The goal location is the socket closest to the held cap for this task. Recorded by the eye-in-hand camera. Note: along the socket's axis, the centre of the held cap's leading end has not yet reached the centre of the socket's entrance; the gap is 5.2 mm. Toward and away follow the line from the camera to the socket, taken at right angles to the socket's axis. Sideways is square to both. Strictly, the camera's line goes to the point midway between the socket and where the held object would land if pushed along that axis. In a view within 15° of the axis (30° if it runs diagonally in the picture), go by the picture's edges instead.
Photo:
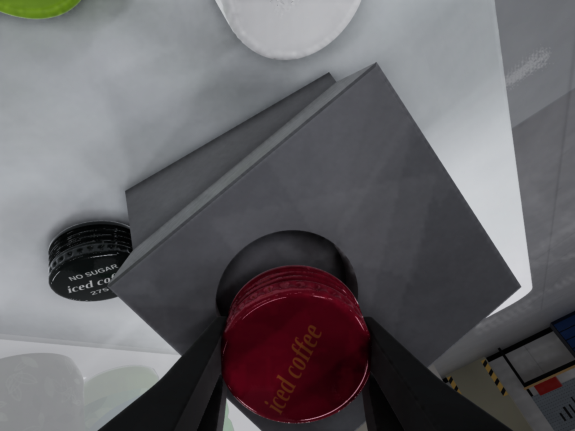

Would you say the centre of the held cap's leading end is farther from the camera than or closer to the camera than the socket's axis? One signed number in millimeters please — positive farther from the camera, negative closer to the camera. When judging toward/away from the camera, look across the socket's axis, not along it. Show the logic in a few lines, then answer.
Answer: Leading end at (294, 325), socket at (289, 300)
Gap along the axis ≈ 5.2 mm
Pushed straight in, it lands at (290, 317)
Its miss has a component of 15.0 px farther from the camera
Scale that way ≈ 3.04 px/mm
Offset = 15.0 / 3.04 = 4.9 mm
Answer: 4.9

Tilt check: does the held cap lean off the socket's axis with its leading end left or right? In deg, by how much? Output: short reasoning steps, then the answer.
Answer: Leading end at (294, 325)
10 mm back along its center line: (295, 345)
If it were straight, that would be at (302, 342)
The difference has a component of 7.4 px left
At about 3.84 px/mm, that's 7.4 / 3.84 = 1.9 mm
Its back end leans asin(1.9 / 10) = 11° that way, so its leading end points right
Answer: right, 11 degrees
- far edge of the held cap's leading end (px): (319, 377)
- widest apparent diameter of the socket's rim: 146 px
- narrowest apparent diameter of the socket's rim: 132 px
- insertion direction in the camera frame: [-0.19, -0.18, 0.96]
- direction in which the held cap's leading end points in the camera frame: [-0.01, -0.25, 0.97]
